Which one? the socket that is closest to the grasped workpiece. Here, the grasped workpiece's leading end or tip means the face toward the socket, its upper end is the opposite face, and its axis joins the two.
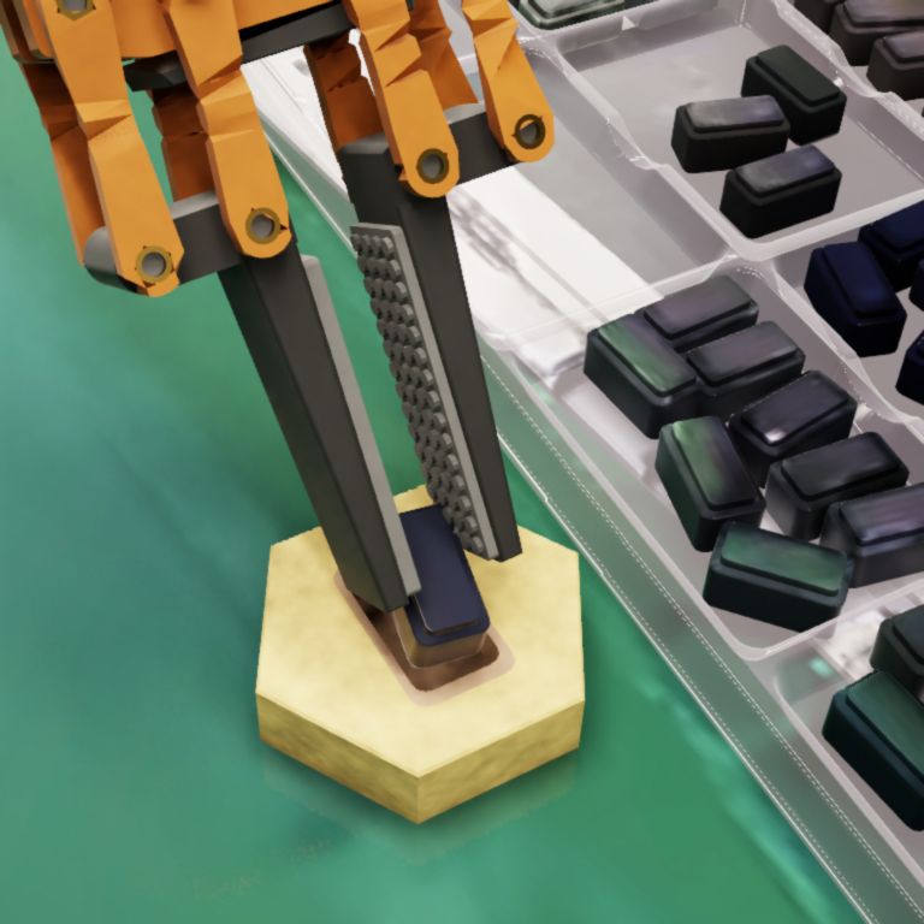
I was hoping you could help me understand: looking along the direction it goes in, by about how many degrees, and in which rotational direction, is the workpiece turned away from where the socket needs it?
8.8° clockwise

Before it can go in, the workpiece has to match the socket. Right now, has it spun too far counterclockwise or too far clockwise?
clockwise

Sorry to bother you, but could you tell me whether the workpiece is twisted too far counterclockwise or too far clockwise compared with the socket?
Clockwise

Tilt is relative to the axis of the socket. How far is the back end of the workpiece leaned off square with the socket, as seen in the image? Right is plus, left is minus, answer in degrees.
6.8°

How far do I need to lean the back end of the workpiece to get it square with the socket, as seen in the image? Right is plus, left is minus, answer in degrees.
-6.8°

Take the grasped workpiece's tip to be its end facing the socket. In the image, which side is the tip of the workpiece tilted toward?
Left

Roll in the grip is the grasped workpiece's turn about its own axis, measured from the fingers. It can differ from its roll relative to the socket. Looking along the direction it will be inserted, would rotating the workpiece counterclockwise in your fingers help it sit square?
Yes

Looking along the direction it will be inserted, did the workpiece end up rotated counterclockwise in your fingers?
No

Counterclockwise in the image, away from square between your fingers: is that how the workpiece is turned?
No

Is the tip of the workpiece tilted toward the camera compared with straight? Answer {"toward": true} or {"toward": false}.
{"toward": false}

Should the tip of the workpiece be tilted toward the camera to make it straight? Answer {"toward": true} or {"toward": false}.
{"toward": true}

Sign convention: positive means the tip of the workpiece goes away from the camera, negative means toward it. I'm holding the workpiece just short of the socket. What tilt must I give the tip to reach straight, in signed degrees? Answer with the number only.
-12.7
